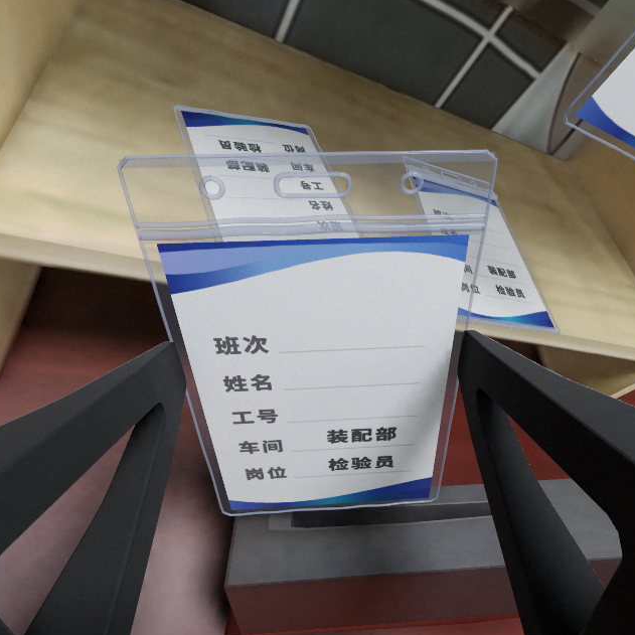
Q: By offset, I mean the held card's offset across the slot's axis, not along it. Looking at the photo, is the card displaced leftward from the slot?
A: Yes
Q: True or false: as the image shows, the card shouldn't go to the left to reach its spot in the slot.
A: True
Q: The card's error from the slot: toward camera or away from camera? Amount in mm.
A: Toward camera, 5.8 mm.
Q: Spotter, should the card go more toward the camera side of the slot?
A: No
